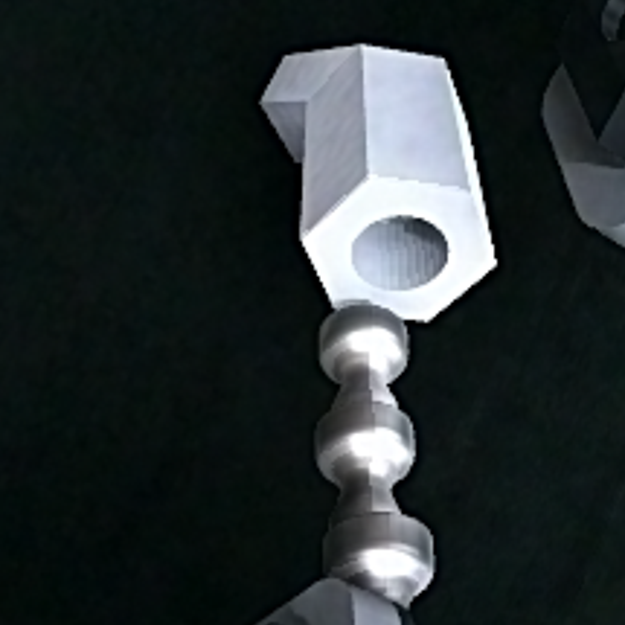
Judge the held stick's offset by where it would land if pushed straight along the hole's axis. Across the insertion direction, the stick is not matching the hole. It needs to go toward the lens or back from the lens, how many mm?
Toward the lens, 10.8 mm.
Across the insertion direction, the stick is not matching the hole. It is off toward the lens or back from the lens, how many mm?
Back from the lens, 10.8 mm.
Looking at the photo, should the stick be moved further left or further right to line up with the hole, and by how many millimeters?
Further right, 5.0 mm
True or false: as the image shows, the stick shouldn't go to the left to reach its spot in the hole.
True
